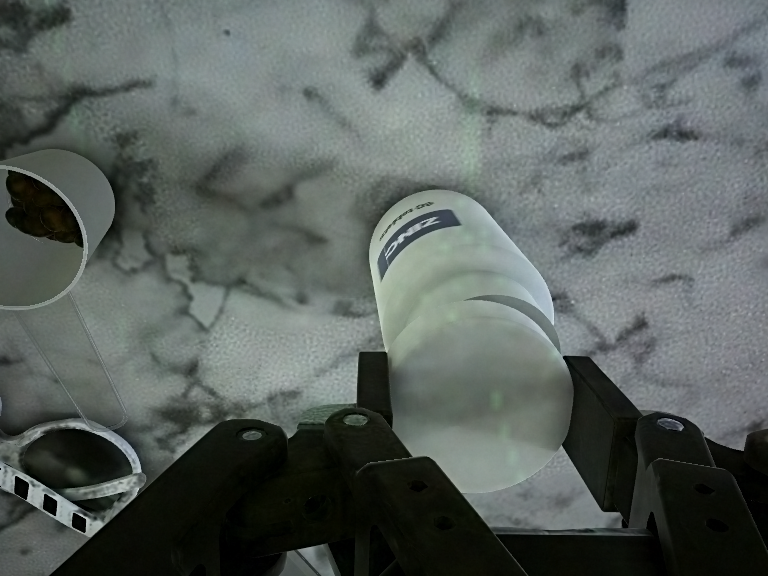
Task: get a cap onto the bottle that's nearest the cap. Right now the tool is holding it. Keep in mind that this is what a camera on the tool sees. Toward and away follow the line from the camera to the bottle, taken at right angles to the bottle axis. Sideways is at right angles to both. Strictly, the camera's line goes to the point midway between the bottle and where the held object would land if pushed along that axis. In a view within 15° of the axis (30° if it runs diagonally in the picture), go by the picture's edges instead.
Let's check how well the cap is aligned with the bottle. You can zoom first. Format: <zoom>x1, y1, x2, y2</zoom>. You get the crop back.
<zoom>290, 180, 660, 550</zoom>
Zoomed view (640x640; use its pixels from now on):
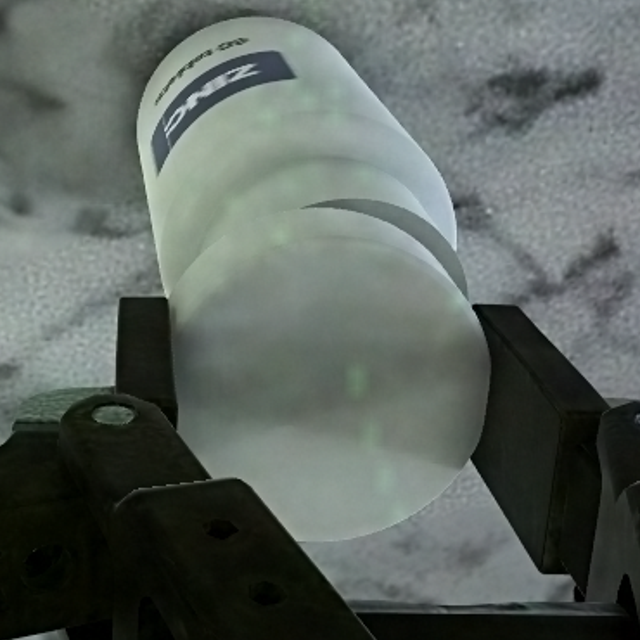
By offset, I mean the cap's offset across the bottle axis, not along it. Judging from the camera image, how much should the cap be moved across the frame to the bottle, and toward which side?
6.4 mm toward the right
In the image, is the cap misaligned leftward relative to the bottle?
Yes
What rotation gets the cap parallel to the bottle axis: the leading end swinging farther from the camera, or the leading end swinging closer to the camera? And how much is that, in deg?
6° closer
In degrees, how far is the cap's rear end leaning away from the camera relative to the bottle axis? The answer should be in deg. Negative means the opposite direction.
-6
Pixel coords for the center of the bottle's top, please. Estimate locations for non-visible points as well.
(340, 319)
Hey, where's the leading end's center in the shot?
(310, 356)
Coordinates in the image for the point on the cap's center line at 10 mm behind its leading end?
(322, 386)
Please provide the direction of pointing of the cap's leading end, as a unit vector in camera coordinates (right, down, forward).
[-0.04, -0.28, 0.96]
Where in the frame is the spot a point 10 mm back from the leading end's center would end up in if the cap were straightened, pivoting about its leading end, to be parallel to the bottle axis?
(325, 393)
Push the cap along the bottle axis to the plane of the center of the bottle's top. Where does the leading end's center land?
(300, 330)
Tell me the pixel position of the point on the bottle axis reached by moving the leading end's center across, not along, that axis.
(352, 345)
